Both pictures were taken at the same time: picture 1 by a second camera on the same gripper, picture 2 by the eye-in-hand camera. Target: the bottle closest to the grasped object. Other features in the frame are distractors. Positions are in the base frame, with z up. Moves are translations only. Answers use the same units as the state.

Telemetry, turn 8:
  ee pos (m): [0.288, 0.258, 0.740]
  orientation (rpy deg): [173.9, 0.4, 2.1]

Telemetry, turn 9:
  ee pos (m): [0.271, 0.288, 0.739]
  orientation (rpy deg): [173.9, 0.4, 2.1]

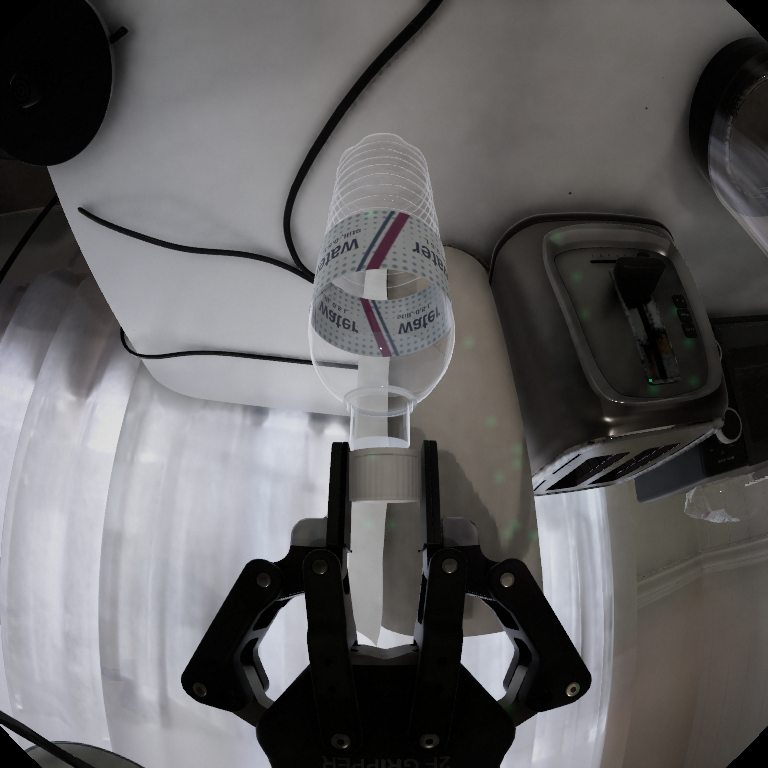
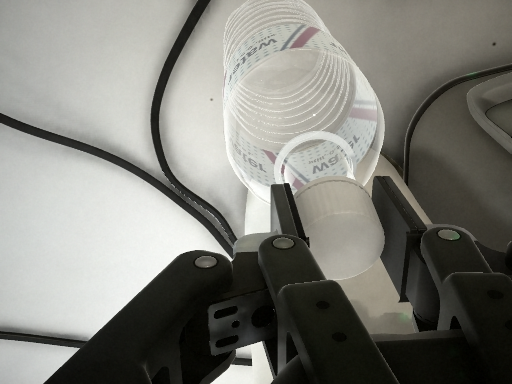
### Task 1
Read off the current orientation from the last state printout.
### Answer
[173.9, 0.4, 2.1]
